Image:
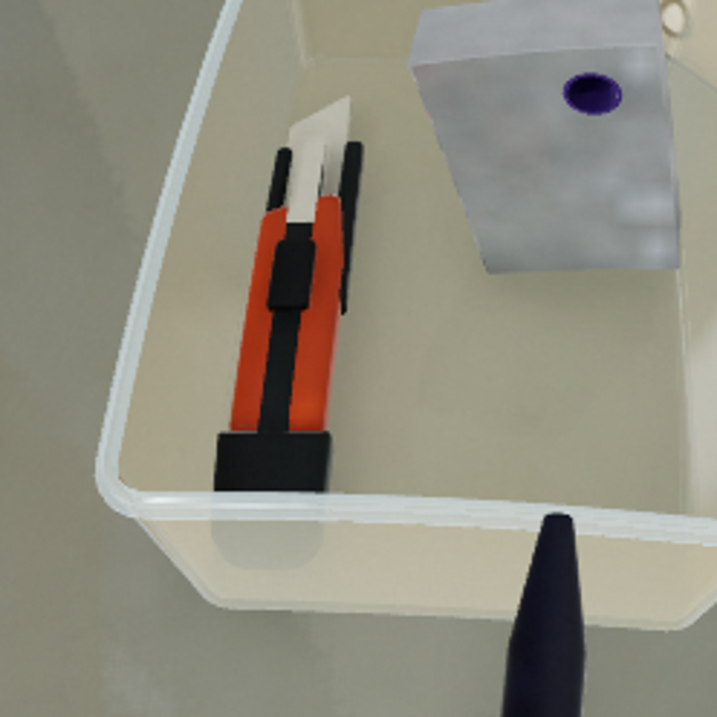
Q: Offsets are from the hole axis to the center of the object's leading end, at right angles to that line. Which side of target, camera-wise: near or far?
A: Near.
